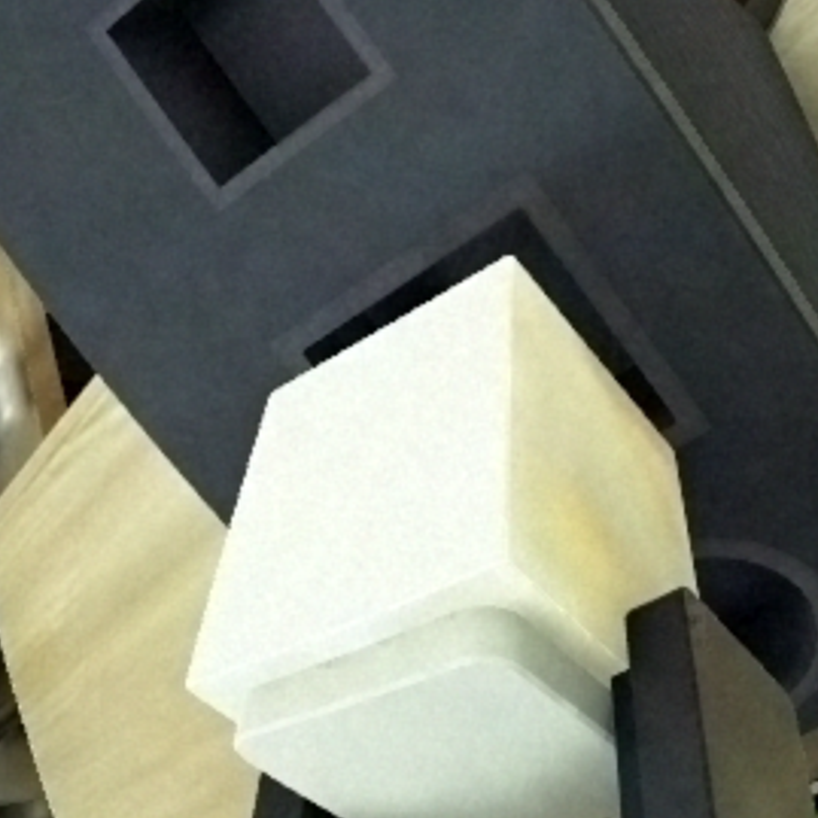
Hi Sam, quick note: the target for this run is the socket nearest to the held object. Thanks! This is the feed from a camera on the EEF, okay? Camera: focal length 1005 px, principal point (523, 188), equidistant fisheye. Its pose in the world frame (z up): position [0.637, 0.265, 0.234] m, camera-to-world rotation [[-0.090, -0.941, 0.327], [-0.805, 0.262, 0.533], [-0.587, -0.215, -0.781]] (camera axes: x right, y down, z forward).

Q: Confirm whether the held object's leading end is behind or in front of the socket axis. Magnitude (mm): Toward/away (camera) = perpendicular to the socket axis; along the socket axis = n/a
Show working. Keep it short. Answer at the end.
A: Leading end at (474, 425), socket at (488, 389)
Gap along the axis ≈ 24.7 mm
Pushed straight in, it lands at (496, 335)
Its miss has a component of 54.7 px toward the viewer
Scale that way ≈ 6.8 px/mm
Offset = 54.7 / 6.8 = 8.0 mm
Answer: 8.0 mm in front

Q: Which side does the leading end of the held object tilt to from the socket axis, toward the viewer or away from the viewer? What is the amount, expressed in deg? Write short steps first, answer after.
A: Leading end at (474, 425)
30 mm back along its center line: (462, 651)
If it were straight, that would be at (433, 596)
The difference has a component of 53.2 px away from the viewer
At about 8.77 px/mm, that's 53.2 / 8.77 = 6.1 mm
Its tail end leans asin(6.1 / 30) = 12° that way, so its leading end points toward the viewer
Answer: 12° toward

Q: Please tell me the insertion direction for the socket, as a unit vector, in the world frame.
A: [0.55, 0.39, -0.74]

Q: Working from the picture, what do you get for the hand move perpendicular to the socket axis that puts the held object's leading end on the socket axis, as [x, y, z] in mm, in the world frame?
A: [-6.4, 4.1, -2.7]

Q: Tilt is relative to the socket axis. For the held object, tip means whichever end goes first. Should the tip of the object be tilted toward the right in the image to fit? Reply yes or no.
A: yes

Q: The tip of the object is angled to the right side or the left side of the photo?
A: It is angled to the left side.

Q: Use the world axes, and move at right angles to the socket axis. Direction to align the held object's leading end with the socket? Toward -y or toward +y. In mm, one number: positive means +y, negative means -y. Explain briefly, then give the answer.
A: Move to the right ≈ 0.6 mm, along [-0.30, -0.73, -0.61]
Move away from the viewer ≈ 8.0 mm, along [-0.78, 0.56, -0.28]
y: 0.6 × -0.73 + 8.0 × 0.56 = 4.0 mm
Answer: +4.0

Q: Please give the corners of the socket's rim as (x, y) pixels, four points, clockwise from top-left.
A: (301, 351), (520, 205), (678, 422), (461, 543)

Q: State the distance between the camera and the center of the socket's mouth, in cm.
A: 13.5 cm
